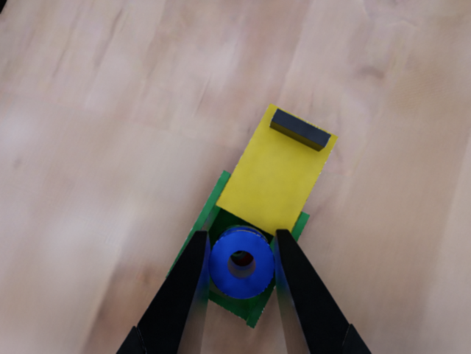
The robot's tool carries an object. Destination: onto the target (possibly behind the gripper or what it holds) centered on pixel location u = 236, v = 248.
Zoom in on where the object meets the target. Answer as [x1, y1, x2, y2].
[190, 210, 290, 310]
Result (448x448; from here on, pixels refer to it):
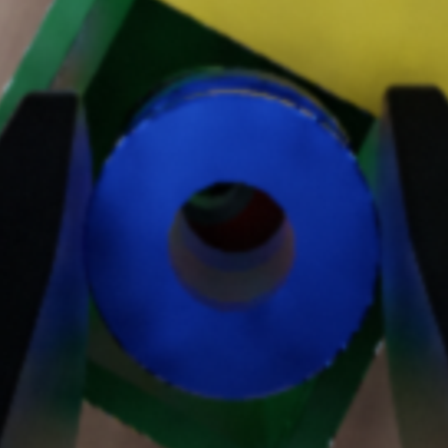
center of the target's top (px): [208, 174]
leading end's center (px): [234, 197]
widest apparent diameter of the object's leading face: 262 px
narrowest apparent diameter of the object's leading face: 253 px
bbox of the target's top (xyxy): [106, 70, 311, 280]
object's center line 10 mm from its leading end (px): [232, 230]
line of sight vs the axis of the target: 8°
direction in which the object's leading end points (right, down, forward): [0.04, 0.06, 1.00]
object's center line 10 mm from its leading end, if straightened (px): [234, 221]
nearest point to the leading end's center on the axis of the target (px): [203, 207]
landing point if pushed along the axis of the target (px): [235, 166]

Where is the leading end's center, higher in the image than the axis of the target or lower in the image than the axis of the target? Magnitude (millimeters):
higher, 0.7 mm

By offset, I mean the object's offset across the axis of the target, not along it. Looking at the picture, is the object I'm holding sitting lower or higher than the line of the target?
higher

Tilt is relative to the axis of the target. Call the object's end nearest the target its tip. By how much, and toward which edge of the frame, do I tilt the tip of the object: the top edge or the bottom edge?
4° toward the bottom edge

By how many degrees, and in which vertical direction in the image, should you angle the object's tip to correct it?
4° down
